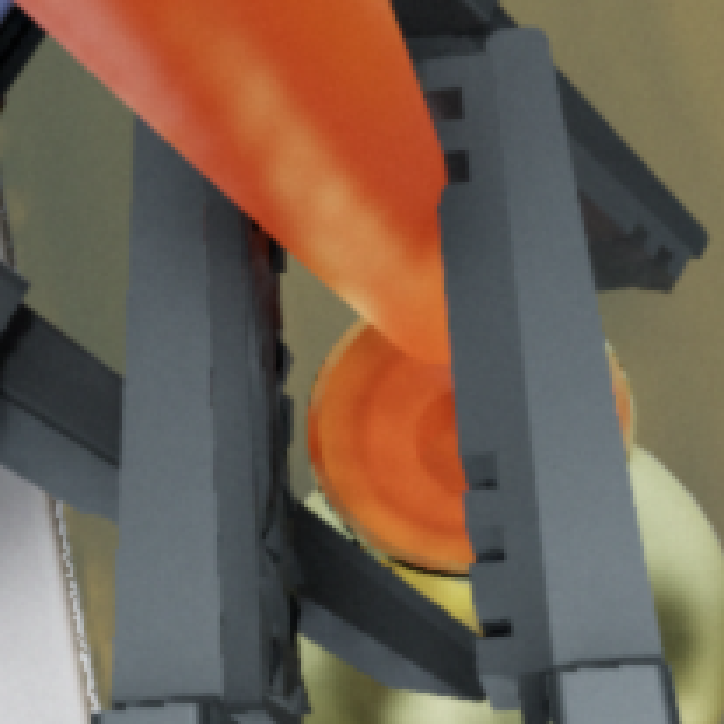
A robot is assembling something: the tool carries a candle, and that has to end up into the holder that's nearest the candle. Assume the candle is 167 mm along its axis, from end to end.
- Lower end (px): [437, 310]
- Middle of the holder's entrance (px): [467, 418]
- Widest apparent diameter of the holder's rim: 289 px
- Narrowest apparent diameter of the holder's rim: 261 px
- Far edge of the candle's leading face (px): [428, 257]
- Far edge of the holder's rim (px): [448, 293]
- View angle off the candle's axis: 6°
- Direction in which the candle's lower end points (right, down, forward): [0.09, 0.06, 0.99]
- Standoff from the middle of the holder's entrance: 4.5 mm
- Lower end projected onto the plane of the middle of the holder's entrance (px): [440, 329]
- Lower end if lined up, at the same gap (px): [465, 400]
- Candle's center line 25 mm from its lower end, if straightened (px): [418, 186]

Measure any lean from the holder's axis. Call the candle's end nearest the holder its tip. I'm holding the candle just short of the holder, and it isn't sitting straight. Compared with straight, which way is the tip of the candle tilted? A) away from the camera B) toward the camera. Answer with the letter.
A

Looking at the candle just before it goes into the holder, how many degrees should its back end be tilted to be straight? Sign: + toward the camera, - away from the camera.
-23°

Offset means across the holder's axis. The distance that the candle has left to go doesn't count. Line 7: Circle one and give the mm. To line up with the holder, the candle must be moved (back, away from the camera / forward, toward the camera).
Forward, toward the camera, 11.1 mm

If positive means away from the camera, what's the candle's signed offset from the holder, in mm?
+11.1 mm
